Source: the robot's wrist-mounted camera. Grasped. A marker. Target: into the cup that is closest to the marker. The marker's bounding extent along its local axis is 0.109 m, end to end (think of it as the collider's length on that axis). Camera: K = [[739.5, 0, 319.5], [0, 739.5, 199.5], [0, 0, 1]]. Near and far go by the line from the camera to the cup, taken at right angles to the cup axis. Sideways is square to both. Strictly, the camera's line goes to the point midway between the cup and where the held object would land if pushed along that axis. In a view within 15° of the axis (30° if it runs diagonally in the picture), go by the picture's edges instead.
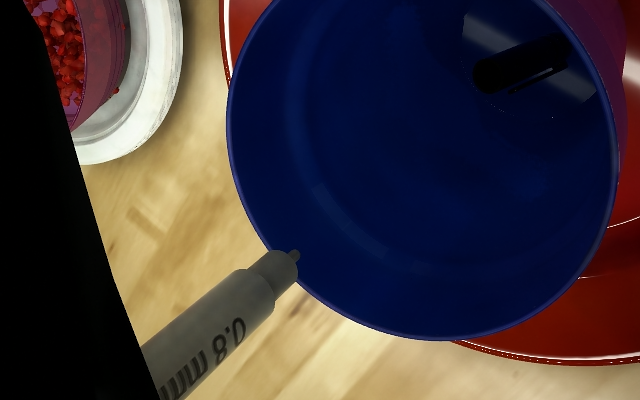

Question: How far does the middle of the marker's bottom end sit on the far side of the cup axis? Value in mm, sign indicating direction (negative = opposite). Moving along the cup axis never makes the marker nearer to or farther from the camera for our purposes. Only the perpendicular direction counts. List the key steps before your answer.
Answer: Leading end at (297, 252), cup at (400, 160)
Gap along the axis ≈ 12.9 mm
Pushed straight in, it lands at (322, 230)
Its miss has a component of 104.4 px further from the camera
Scale that way ≈ 3.76 px/mm
Offset = 104.4 / 3.76 = 27.8 mm
Answer: 27.8
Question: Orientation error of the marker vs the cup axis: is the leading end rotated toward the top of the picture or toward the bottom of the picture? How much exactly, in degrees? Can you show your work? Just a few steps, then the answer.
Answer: Leading end at (297, 252)
50 mm back along its center line: (159, 376)
If it were straight, that would be at (157, 374)
The difference has a component of 2.5 px toward the bottom of the picture
At about 6.0 px/mm, that's 2.5 / 6.0 = 0.4 mm
Its back end leans asin(0.4 / 50) = 0° that way
Answer: 0°
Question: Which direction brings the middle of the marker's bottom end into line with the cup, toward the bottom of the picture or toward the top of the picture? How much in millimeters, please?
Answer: up, 0.5 mm
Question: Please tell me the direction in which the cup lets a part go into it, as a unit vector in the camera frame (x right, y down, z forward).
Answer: [0.44, -0.35, 0.83]
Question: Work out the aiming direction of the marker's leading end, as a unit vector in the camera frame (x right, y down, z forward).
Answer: [0.43, -0.35, 0.83]
